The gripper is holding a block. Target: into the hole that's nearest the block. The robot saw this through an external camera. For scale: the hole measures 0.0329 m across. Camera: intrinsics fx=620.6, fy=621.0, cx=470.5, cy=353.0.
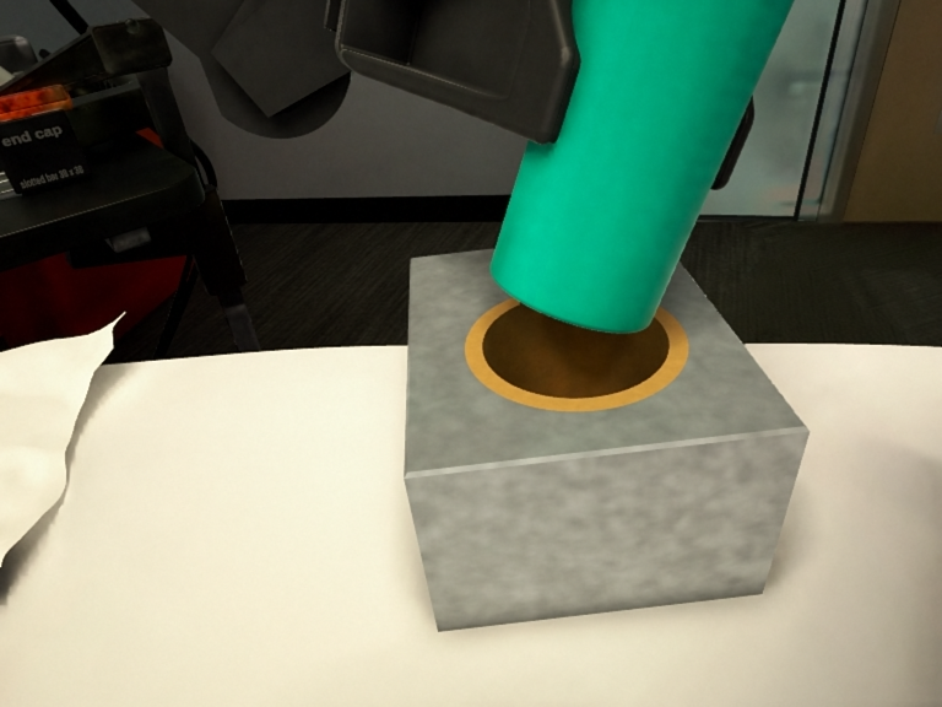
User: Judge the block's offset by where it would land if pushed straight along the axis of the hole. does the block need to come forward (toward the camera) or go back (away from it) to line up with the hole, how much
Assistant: forward, 3 mm
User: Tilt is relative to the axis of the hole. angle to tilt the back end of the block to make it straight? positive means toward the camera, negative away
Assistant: +11.7°
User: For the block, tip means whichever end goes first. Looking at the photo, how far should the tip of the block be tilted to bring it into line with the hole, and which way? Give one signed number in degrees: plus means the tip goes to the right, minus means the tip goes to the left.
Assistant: 19.9°
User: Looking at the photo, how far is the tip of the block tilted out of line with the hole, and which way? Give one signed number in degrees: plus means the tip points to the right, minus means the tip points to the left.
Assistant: -19.9°
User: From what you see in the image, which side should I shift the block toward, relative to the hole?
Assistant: The right
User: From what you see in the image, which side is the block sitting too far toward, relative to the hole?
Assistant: The left
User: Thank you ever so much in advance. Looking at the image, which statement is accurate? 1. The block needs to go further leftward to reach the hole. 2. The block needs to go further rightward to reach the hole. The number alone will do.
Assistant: 2
